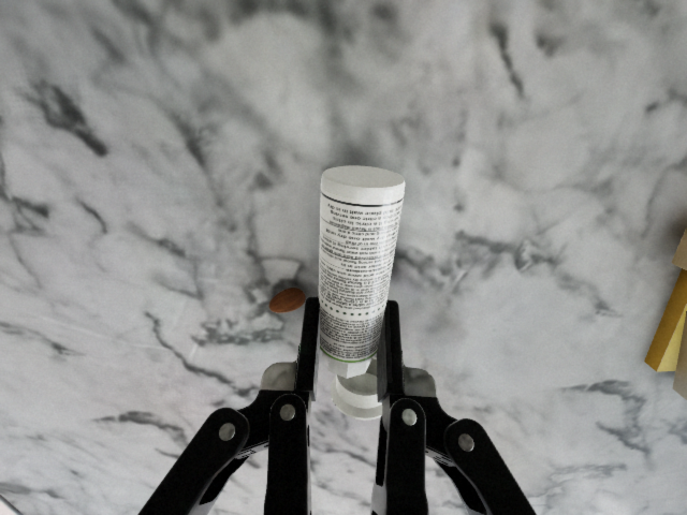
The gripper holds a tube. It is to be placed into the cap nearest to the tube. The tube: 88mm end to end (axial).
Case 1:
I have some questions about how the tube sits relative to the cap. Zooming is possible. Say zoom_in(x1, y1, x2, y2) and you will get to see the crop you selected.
zoom_in(210, 140, 510, 440)
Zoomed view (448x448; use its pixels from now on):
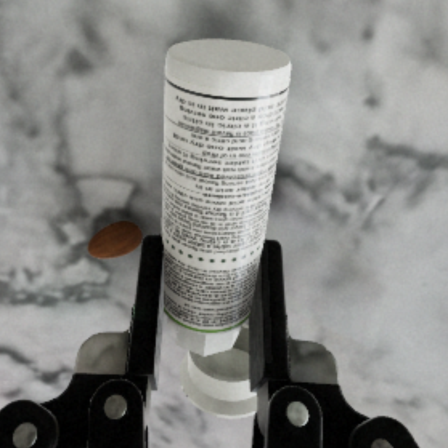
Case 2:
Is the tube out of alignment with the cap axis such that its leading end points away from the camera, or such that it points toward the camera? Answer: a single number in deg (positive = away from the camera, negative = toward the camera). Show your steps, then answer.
Leading end at x=204, y=325
50 mm back along its center line: x=216, y=194
If it were straight, that would be at x=210, y=185
The difference has a component of 7.9 px toward the camera
At about 1.56 px/mm, that's 7.9 / 1.56 = 5.1 mm
Its rear end leans asin(5.1 / 50) = 6° that way, so its leading end points away from the camera
Final answer: 6
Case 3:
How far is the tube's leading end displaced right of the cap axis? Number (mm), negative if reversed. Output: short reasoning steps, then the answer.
Leading end at x=204, y=325, cap at x=229, y=348
Gap along the axis ≈ 15.8 mm
Pushed straight in, it lands at x=203, y=362
Its miss has a component of 26.0 px left
Scale that way ≈ 2.92 px/mm
Offset = 26.0 / 2.92 = 8.9 mm
Final answer: -8.9
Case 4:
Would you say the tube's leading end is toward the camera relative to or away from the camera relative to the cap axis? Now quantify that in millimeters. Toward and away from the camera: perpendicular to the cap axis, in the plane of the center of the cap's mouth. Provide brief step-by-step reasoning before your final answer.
Leading end at x=204, y=325, cap at x=229, y=348
Gap along the axis ≈ 15.8 mm
Pushed straight in, it lands at x=203, y=362
Its miss has a component of 15.7 px toward the camera
Scale that way ≈ 2.21 px/mm
Offset = 15.7 / 2.21 = 7.1 mm
Final answer: toward, 7.1 mm
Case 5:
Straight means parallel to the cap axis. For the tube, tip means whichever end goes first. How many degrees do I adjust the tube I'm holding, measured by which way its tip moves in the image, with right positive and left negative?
2°
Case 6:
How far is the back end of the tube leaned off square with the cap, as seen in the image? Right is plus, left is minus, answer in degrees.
2°
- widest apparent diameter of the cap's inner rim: 71 px
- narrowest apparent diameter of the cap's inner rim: 53 px
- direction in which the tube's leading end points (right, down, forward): [-0.06, 0.87, 0.49]
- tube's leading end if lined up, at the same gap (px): x=232, y=312
